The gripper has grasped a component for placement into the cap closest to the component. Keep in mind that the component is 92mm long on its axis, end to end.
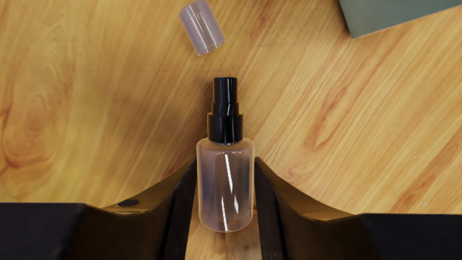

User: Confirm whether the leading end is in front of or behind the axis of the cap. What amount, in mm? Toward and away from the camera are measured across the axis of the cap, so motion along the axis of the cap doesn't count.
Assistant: Can't tell exactly from this view: probably between 10.0 mm in front and 7.0 mm behind. I'd look again from closer, or from another side.
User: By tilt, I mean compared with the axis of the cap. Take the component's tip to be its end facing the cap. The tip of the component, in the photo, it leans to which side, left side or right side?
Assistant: right
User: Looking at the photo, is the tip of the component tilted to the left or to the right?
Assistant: To the right.
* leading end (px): (225, 77)
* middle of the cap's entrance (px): (212, 48)
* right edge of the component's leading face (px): (237, 77)
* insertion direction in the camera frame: [-0.44, -0.87, -0.22]
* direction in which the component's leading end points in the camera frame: [0.00, -0.98, -0.22]
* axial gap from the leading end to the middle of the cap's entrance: 18.7 mm
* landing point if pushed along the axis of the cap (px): (210, 47)
